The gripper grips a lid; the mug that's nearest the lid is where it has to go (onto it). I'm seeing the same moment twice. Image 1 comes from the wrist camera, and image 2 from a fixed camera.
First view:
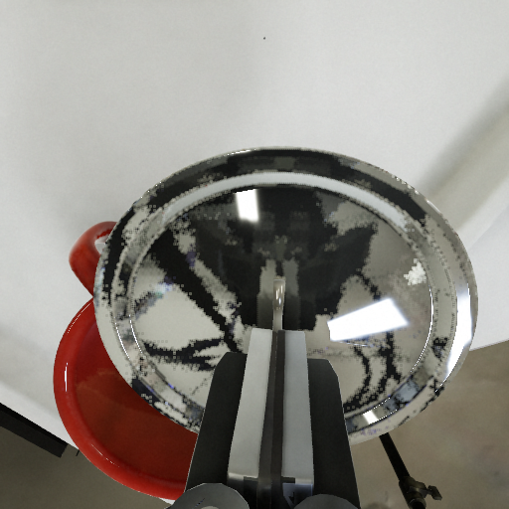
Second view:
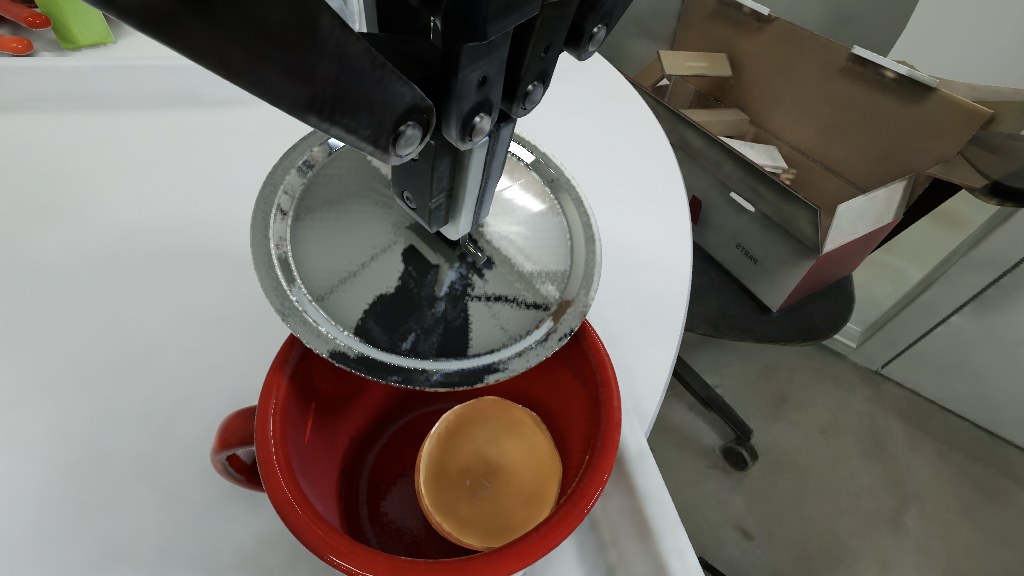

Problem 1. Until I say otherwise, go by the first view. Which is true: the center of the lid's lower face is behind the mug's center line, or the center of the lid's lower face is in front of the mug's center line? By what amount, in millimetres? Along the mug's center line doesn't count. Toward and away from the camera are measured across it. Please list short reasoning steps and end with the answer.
The first view: leading end at (276, 328), mug at (186, 398)
The second view: leading end at (440, 231), mug at (448, 380)
Let g be the gap along the axis, d the offset away from the first view's camera, and s the offset to the right in the first view
s ≈ 24.0 mm
In the first view it looks -23.6 mm out along the axis: 0.63 g + 0.77 d - 0.12 s = -23.6
In the second view it looks 44.4 mm out along the axis: 0.5 g - 0.72 d + 0.49 s = 44.4
Solving: g = 12.2 mm, d = -36.9 mm
So: In front, 36.9 mm
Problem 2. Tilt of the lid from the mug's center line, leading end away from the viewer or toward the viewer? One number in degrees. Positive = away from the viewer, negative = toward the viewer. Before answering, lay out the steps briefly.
Leading end at (276, 328)
10 mm back along its center line: (275, 353)
If it were straight, that would be at (278, 346)
The difference has a component of 8.3 px away from the viewer
At about 3.54 px/mm, that's 8.3 / 3.54 = 2.3 mm
Its back end leans asin(2.3 / 10) = 13° that way, so its leading end points toward the viewer
So: -13
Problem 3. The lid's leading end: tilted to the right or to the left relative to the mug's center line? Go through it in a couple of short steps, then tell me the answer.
Leading end at (276, 328)
10 mm back along its center line: (275, 353)
If it were straight, that would be at (278, 346)
The difference has a component of 1.2 px to the left
At about 3.91 px/mm, that's 1.2 / 3.91 = 0.3 mm
Its back end leans asin(0.3 / 10) = 2° that way, so its leading end points to the right
So: Right
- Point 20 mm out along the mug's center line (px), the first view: (171, 444)
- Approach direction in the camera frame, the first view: [0.02, -0.25, 0.97]
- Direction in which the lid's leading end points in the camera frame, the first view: [0.08, -0.46, 0.89]
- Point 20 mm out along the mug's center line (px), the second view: (446, 336)
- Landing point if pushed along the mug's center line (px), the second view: (441, 259)
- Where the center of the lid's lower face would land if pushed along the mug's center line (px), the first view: (274, 310)
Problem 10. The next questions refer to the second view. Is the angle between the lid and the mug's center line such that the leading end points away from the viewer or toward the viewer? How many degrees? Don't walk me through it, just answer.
Away, 12°
